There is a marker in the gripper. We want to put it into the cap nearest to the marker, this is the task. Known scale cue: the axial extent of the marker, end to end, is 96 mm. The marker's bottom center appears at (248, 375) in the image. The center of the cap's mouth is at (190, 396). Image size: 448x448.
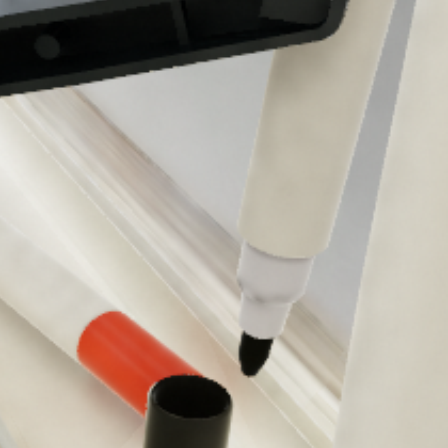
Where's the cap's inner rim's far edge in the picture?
(193, 377)
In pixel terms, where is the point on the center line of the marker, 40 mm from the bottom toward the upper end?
(320, 77)
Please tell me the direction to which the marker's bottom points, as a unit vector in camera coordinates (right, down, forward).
[-0.10, 0.84, 0.54]
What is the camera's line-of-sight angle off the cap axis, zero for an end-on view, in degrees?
56°
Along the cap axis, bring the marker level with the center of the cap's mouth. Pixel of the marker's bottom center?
(246, 392)
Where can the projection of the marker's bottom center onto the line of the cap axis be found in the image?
(192, 379)
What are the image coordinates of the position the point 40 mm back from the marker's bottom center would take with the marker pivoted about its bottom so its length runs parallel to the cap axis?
(283, 71)
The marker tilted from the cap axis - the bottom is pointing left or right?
left
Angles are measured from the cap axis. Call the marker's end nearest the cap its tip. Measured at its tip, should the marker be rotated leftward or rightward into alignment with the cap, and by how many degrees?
Rightward, 6°
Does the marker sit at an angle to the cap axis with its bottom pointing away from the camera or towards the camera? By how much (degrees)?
away, 1°
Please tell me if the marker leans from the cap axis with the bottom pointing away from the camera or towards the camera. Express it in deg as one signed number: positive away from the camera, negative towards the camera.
1
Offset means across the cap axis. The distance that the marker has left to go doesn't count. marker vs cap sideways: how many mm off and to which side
6.8 mm, right
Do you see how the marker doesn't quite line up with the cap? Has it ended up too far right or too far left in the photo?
It's ended up too far right.
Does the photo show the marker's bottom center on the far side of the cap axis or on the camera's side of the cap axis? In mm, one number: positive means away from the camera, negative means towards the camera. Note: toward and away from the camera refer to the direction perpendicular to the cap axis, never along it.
2.4
